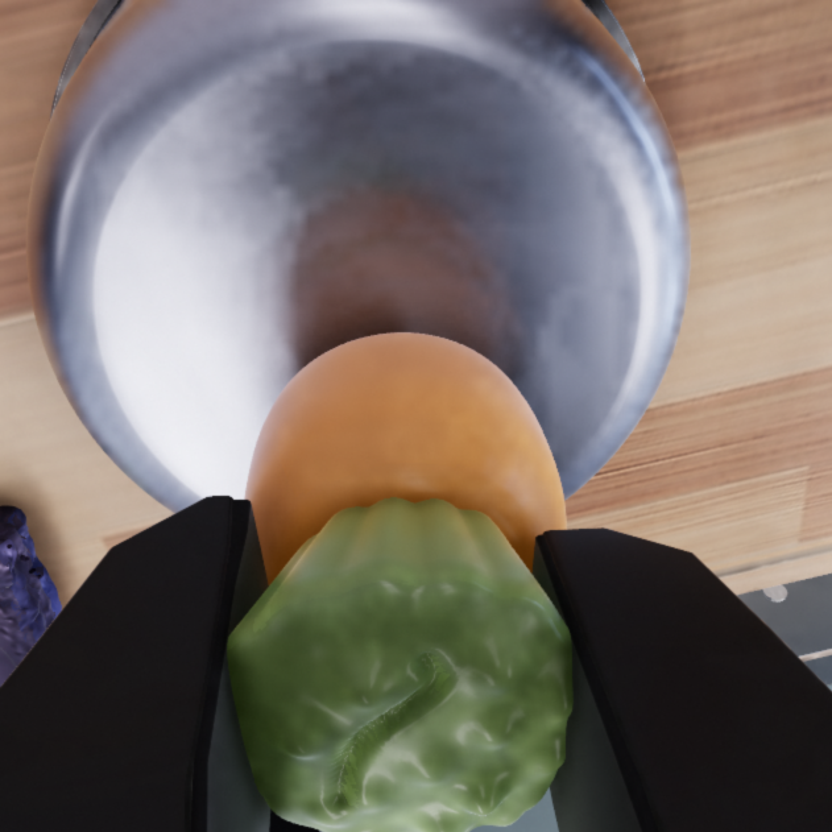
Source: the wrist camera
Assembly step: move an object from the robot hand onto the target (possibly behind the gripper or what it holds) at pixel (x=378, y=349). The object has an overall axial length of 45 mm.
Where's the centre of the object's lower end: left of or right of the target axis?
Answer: Right

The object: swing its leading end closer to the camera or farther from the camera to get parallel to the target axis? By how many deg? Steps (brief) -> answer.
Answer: If it were straight, the object would be seen about 36° from end-on
It's seen about 32° from end-on
Its rear end leans 36 - 32 = 4° closer to the camera, so its leading end points farther from the camera
Answer: 4 degrees closer

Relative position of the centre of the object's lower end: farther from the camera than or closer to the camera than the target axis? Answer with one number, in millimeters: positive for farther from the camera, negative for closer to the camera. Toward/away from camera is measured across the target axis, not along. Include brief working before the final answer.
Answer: Leading end at (402,460), target at (378,349)
Gap along the axis ≈ 13.4 mm
Pushed straight on, it lands at (395,409)
Its miss has a component of 62.1 px farther from the camera
Scale that way ≈ 5.95 px/mm
Offset = 62.1 / 5.95 = 10.4 mm
Answer: 10.4

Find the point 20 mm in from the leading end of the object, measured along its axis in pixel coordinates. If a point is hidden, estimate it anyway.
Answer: (406,557)

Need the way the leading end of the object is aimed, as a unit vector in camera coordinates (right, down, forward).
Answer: [-0.05, -0.47, 0.88]

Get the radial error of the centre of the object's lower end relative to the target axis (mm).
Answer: 10.5
